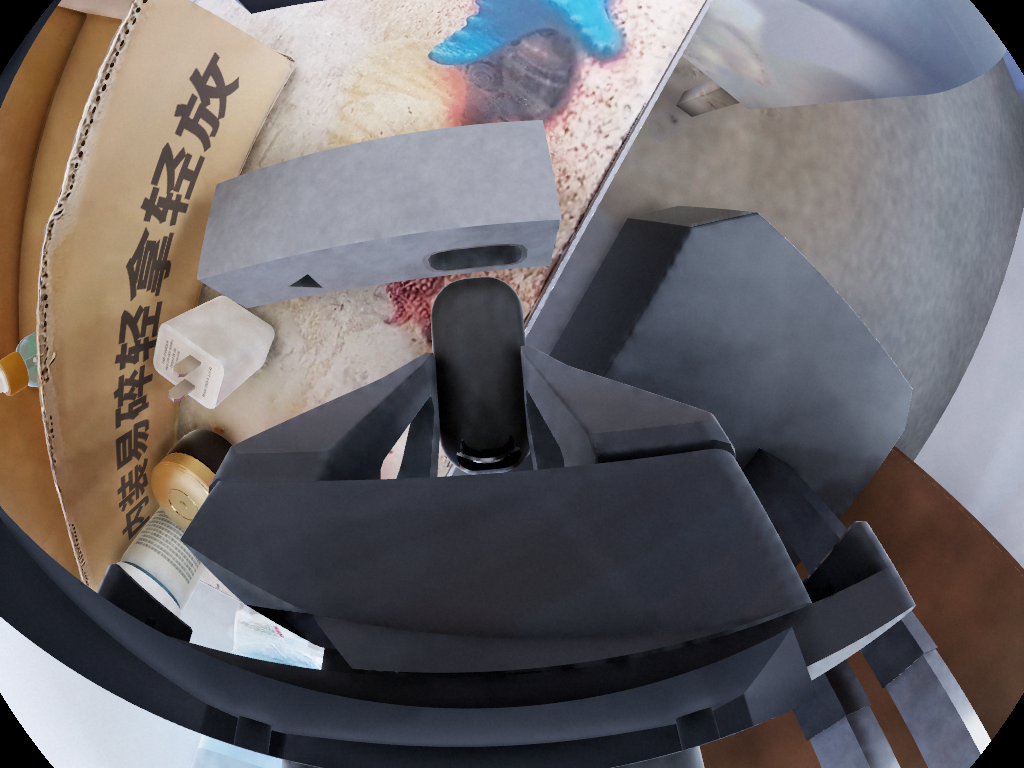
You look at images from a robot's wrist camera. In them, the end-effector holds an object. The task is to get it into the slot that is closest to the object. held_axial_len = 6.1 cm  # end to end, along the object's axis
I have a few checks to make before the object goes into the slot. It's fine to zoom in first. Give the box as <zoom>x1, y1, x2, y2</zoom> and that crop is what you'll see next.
<zoom>270, 110, 630, 470</zoom>
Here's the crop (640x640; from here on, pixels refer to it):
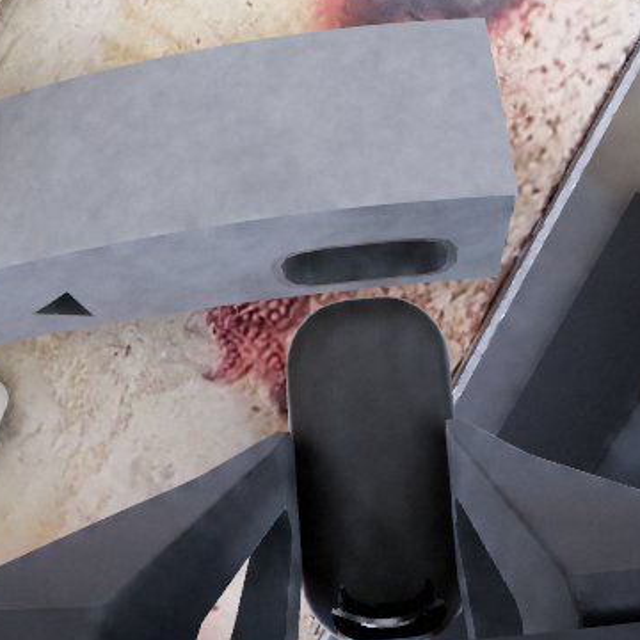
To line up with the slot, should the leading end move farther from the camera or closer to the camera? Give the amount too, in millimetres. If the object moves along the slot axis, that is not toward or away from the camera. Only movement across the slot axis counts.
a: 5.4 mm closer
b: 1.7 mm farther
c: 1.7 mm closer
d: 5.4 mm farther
b
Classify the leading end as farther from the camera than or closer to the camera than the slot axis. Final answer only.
closer
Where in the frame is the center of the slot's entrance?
[364, 263]
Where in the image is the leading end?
[362, 302]
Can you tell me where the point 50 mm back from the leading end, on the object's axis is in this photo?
[387, 581]
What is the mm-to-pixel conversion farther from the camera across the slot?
2.4
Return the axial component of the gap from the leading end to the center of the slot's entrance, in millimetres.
8.8 mm
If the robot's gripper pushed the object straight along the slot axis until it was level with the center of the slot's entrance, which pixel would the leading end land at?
[359, 259]
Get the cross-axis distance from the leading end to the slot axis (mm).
2.0 mm
